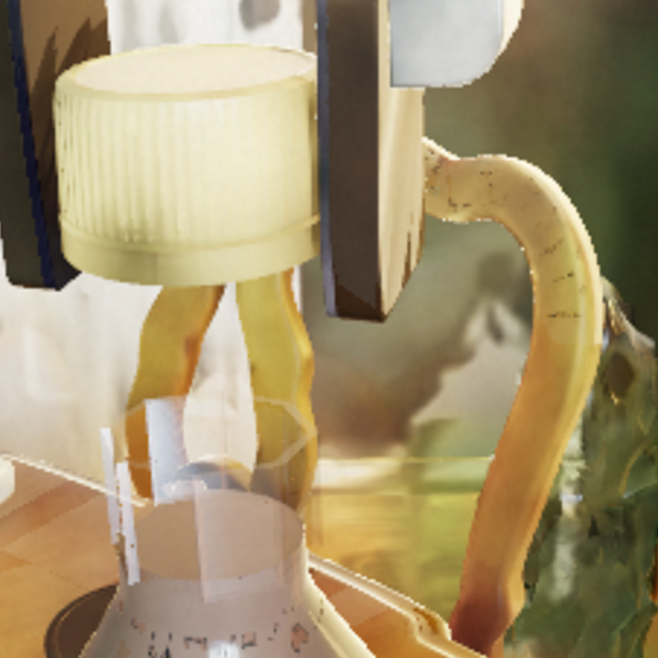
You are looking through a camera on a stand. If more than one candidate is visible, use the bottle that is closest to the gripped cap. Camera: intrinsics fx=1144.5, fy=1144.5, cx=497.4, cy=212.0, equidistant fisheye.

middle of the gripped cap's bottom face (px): (199, 234)
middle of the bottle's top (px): (208, 430)
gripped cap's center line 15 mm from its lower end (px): (192, 111)
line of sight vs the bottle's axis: 66.3°
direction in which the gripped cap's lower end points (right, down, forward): [-0.02, 0.95, 0.32]
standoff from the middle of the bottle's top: 25.4 mm
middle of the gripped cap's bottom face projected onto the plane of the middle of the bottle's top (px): (207, 430)
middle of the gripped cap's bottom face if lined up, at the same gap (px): (200, 234)
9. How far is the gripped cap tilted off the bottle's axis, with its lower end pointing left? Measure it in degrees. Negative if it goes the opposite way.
-2.5
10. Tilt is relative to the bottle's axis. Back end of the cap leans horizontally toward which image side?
Left
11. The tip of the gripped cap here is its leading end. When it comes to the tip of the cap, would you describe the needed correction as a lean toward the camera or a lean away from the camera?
Toward
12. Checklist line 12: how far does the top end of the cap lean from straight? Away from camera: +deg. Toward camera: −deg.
-5.3°
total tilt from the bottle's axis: 5.8°
